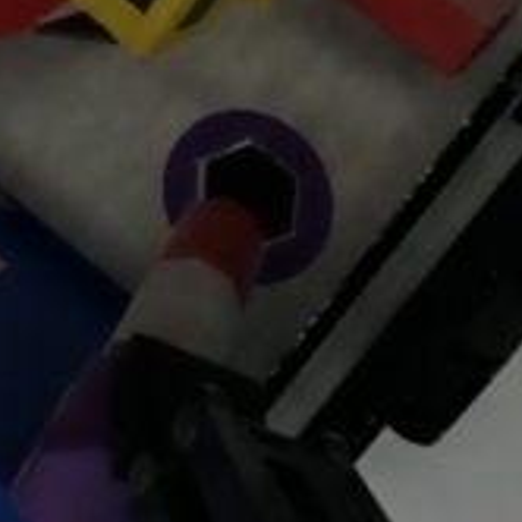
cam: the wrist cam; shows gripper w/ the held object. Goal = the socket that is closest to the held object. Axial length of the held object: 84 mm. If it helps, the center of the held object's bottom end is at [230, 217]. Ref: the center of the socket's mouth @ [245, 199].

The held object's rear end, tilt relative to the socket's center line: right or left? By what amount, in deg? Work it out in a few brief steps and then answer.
Leading end at [230, 217]
50 mm back along its center line: [160, 364]
If it were straight, that would be at [105, 317]
The difference has a component of 52.6 px right
At about 6.36 px/mm, that's 52.6 / 6.36 = 8.3 mm
Its rear end leans asin(8.3 / 50) = 10° that way, so its leading end points left
=> 10° right
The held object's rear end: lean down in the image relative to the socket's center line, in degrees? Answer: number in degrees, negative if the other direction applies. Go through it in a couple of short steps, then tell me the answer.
Leading end at [230, 217]
50 mm back along its center line: [160, 364]
If it were straight, that would be at [105, 317]
The difference has a component of 40.8 px down in the image
At about 6.45 px/mm, that's 40.8 / 6.45 = 6.3 mm
Its rear end leans asin(6.3 / 50) = 7° that way, so its leading end points up in the image
=> +7
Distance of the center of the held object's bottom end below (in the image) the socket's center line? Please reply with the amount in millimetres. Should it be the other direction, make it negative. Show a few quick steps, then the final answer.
Leading end at [230, 217], socket at [245, 199]
Gap along the axis ≈ 2.1 mm
Pushed straight in, it lands at [234, 213]
Its miss has a component of 16.2 px down in the image
Scale that way ≈ 5.27 px/mm
Offset = 16.2 / 5.27 = 3.1 mm
=> +3.1
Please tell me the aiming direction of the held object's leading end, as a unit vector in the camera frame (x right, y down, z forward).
[0.21, -0.35, 0.91]
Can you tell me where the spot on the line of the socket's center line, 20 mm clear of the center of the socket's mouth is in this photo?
[203, 232]
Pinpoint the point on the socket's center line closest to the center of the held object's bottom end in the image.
[241, 202]
